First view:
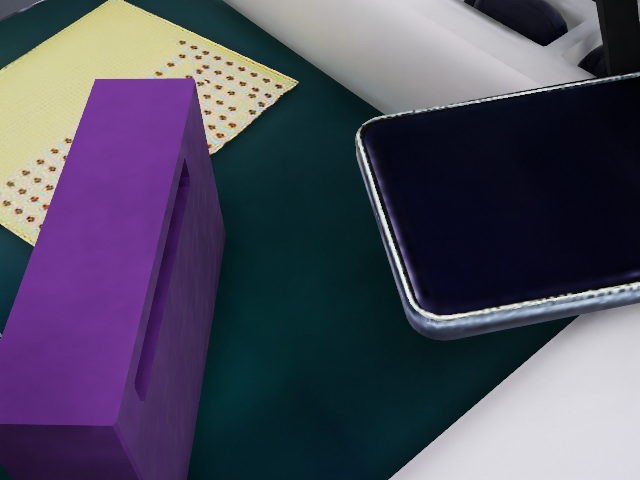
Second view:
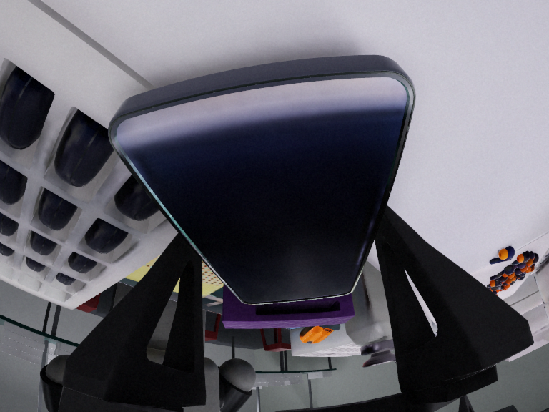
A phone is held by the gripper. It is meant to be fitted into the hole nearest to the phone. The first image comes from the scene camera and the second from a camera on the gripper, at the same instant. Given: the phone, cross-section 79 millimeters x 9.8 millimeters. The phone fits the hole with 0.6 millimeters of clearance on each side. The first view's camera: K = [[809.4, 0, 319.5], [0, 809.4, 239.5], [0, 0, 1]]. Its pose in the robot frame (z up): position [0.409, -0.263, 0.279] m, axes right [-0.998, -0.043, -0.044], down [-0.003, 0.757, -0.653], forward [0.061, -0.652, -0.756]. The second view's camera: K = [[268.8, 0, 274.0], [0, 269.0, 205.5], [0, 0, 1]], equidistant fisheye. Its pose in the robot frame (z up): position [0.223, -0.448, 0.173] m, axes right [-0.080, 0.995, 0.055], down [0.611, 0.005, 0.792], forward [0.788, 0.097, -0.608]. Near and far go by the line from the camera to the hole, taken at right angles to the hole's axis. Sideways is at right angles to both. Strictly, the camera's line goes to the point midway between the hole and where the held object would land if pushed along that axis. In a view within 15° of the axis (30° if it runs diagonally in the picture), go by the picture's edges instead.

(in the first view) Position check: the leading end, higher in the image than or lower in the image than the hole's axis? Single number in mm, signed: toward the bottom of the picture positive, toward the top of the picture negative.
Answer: -13.0
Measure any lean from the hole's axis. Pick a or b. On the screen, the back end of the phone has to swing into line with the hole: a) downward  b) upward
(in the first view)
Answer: a
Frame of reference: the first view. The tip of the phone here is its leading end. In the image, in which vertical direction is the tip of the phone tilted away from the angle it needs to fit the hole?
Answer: Down
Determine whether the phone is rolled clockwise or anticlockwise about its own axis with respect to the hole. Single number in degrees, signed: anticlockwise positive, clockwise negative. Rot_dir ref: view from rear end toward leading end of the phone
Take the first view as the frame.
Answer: 0
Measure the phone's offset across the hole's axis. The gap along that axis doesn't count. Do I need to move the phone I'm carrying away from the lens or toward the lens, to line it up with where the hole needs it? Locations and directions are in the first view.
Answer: I need to move it toward the lens.
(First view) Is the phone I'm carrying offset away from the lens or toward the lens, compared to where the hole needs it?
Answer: It's offset away from the lens.
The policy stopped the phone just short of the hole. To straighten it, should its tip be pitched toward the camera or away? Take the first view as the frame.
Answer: Its tip should be pitched away from the camera.
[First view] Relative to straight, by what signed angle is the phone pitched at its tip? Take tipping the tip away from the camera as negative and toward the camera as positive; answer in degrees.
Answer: +7°
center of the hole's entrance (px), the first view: [166, 269]
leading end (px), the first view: [379, 223]
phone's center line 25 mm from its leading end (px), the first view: [467, 207]
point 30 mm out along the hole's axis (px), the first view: [273, 270]
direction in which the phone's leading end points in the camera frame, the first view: [-0.98, 0.18, -0.06]
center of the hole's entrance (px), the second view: [298, 307]
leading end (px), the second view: [297, 295]
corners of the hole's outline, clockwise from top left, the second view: [255, 303], [338, 300], [340, 310], [255, 314]
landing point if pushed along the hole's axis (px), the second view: [287, 315]
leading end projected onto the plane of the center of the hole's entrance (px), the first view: [168, 223]
